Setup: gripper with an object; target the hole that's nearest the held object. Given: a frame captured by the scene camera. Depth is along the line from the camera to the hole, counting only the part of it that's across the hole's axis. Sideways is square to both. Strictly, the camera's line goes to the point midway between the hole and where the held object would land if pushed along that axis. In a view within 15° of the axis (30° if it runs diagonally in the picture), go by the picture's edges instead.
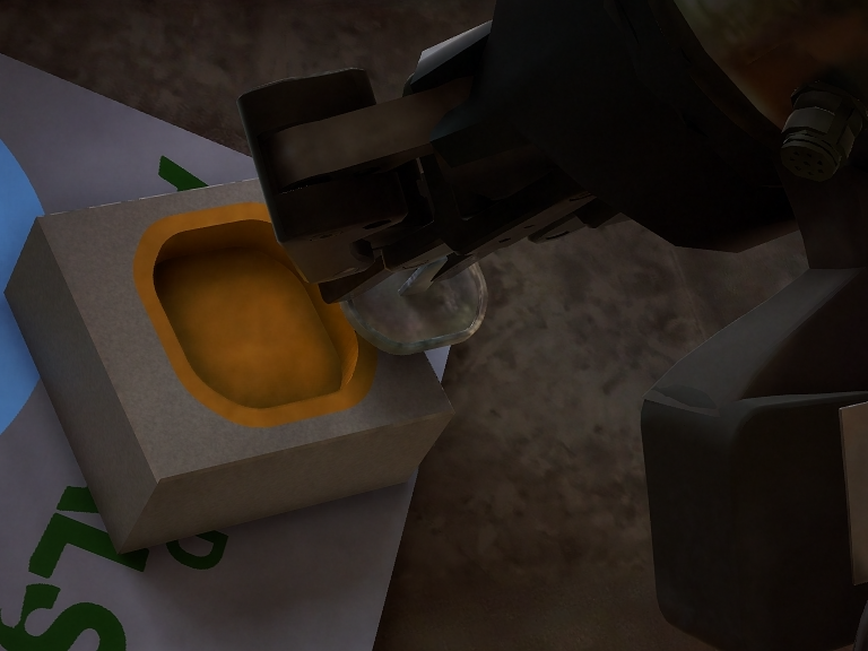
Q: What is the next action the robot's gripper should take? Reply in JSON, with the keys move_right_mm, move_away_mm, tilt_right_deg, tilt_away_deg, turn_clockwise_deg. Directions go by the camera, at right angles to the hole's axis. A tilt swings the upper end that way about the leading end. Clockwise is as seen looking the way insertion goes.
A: {"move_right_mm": -20.8, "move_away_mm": -21.2, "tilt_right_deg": -5, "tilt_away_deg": 5, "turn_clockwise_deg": 0}
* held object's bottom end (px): [397, 267]
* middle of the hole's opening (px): [256, 311]
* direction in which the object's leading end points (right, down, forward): [-0.40, 0.43, 0.81]
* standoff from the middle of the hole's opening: 10.6 mm
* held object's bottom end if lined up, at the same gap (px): [272, 283]
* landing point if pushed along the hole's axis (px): [380, 295]
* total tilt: 7 degrees
